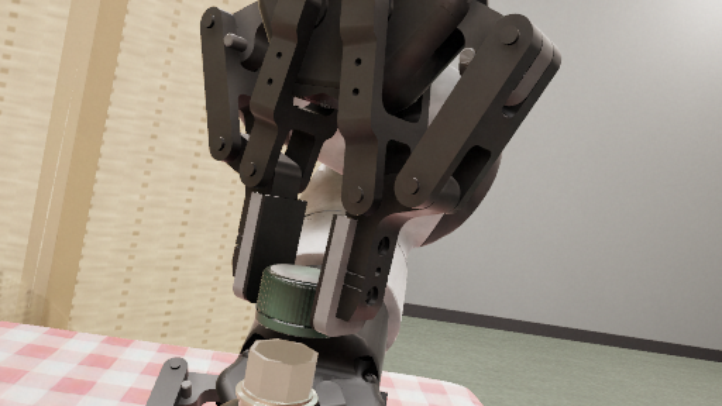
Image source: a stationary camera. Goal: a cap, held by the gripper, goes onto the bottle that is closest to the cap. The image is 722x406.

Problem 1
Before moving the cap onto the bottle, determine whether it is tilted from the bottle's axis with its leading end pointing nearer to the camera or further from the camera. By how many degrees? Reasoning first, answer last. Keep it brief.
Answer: Leading end at (297, 323)
10 mm back along its center line: (303, 295)
If it were straight, that would be at (302, 295)
The difference has a component of 0.2 px further from the camera
At about 0.77 px/mm, that's 0.2 / 0.77 = 0.3 mm
Its tail end leans asin(0.3 / 10) = 2° that way, so its leading end points nearer to the camera
Answer: 2 degrees nearer
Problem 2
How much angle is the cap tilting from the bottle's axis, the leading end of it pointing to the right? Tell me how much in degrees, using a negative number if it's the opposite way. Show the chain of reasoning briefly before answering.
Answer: Leading end at (297, 323)
10 mm back along its center line: (303, 295)
If it were straight, that would be at (302, 295)
The difference has a component of 0.5 px to the right
At about 2.95 px/mm, that's 0.5 / 2.95 = 0.2 mm
Its tail end leans asin(0.2 / 10) = 1° that way, so its leading end points to the left
Answer: -1
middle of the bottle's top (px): (284, 351)
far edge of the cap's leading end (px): (299, 312)
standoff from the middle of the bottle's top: 11.6 mm
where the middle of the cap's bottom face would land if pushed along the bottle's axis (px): (292, 355)
